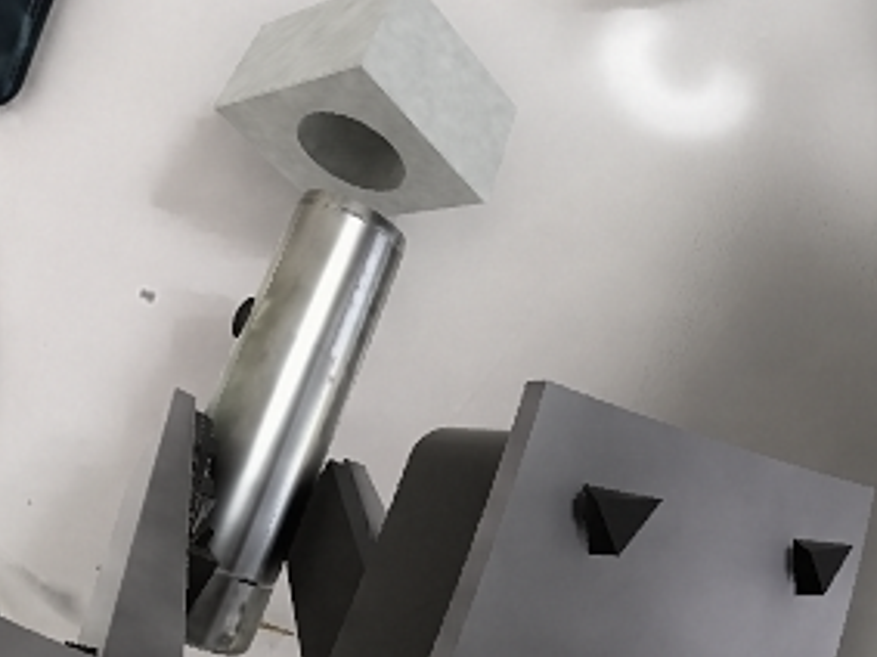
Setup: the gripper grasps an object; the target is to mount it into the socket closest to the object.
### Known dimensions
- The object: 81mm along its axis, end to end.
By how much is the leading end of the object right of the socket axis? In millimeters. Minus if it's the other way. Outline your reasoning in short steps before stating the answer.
Leading end at (355, 221), socket at (351, 153)
Gap along the axis ≈ 14.4 mm
Pushed straight in, it lands at (380, 161)
Its miss has a component of 30.0 px right
Scale that way ≈ 5.09 px/mm
Offset = 30.0 / 5.09 = 5.9 mm
Answer: 5.9

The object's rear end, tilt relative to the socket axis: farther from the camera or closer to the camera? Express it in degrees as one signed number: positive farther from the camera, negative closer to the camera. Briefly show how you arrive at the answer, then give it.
If it were straight, the object would be seen about 62° from end-on
It's seen about 71° from end-on
Its rear end leans 71 - 62 = 9° farther from the camera, so its leading end points closer to the camera
Answer: 9

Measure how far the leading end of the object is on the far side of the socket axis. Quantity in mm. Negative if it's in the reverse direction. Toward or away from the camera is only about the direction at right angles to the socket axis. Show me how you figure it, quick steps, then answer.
Leading end at (355, 221), socket at (351, 153)
Gap along the axis ≈ 14.4 mm
Pushed straight in, it lands at (380, 161)
Its miss has a component of 4.4 px closer to the camera
Scale that way ≈ 2.7 px/mm
Offset = 4.4 / 2.7 = 1.6 mm
Answer: -1.6
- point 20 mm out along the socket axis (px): (313, 236)
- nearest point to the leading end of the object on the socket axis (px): (324, 212)
